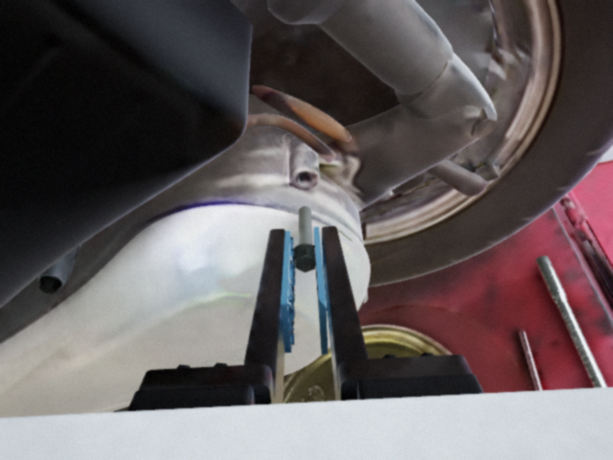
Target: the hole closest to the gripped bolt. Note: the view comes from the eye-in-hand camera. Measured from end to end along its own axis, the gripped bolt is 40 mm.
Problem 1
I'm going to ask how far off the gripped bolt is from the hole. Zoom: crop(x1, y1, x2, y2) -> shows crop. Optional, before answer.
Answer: crop(230, 150, 370, 290)
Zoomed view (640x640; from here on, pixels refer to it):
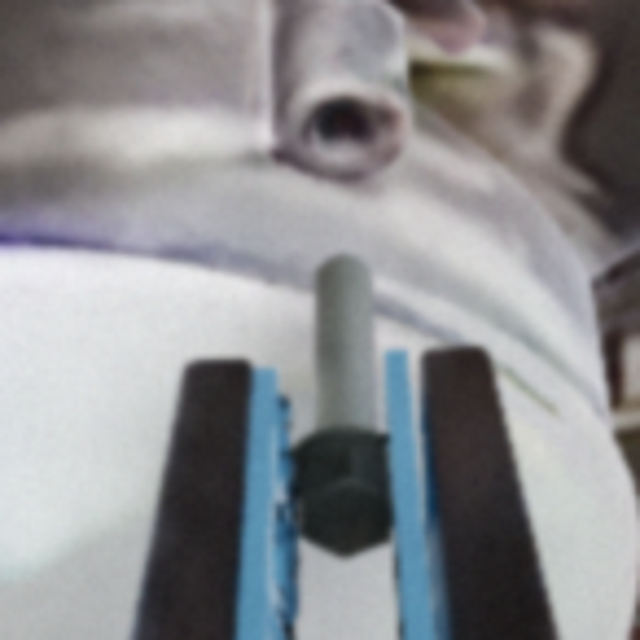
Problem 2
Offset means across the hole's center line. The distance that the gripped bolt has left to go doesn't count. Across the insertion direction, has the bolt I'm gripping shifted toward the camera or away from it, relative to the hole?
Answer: It has shifted away from the camera.
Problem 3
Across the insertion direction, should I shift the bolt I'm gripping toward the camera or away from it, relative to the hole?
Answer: I should shift it toward the camera.
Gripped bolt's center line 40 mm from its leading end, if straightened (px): (354, 599)
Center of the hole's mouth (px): (341, 134)
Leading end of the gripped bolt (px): (343, 276)
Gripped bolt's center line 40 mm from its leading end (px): (346, 522)
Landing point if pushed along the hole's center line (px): (340, 155)
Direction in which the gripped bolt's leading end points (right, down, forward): [-0.01, -0.57, 0.82]
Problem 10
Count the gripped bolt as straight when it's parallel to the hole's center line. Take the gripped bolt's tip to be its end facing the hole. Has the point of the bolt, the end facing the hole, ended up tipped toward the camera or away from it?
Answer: Away from it
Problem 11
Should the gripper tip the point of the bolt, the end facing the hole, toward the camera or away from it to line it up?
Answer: Toward the camera
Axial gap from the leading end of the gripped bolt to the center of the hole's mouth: 17.9 mm
